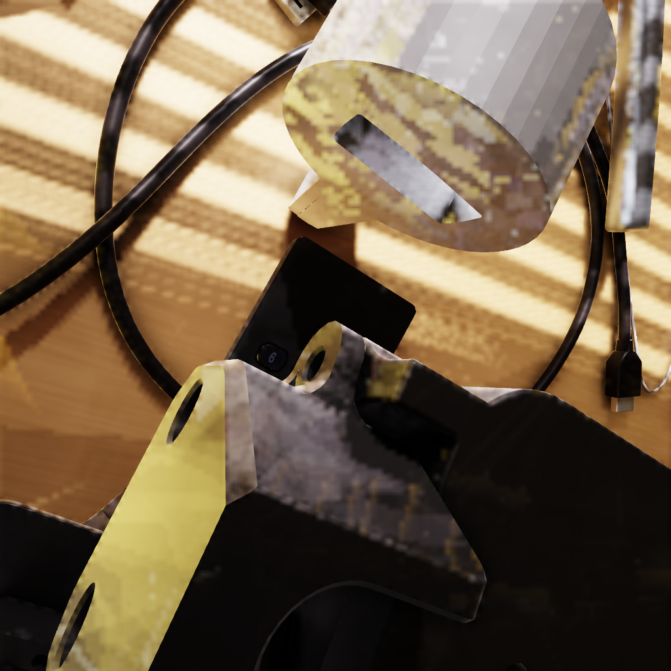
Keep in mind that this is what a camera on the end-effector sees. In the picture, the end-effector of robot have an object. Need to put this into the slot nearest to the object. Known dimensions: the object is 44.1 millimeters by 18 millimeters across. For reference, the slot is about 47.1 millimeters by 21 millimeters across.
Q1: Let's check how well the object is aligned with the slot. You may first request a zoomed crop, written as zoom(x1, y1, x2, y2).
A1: zoom(220, 70, 510, 360)
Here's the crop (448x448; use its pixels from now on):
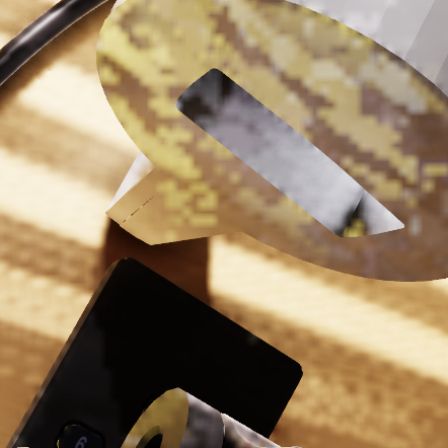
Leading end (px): [207, 313]
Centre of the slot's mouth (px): [288, 163]
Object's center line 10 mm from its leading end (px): [183, 355]
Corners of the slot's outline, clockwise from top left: [167, 101], [217, 64], [410, 226], [343, 241]
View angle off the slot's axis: 63 deg
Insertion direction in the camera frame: [0.46, -0.87, 0.15]
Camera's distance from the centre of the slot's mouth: 15.9 cm
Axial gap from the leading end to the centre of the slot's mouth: 28.3 mm
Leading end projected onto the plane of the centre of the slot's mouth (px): [268, 198]
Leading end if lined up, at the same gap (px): [220, 291]

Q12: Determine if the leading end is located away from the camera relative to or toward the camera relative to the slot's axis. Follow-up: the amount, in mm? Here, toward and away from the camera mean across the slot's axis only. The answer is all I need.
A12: Away, 17.2 mm

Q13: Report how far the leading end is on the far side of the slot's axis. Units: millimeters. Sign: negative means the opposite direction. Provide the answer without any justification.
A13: 17.2

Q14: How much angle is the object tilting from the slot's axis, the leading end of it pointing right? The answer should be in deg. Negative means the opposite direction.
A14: 1

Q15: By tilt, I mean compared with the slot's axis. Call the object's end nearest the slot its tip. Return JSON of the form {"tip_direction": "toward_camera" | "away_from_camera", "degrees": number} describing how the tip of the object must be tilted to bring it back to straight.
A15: {"tip_direction": "away_from_camera", "degrees": 5}

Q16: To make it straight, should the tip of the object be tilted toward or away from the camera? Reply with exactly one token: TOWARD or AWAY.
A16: AWAY

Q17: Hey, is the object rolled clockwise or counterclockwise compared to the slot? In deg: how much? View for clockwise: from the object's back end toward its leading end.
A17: Counterclockwise, 6 deg

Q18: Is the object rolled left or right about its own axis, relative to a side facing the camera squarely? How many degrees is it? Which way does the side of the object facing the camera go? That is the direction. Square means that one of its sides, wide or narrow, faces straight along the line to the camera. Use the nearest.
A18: Right, 15 deg
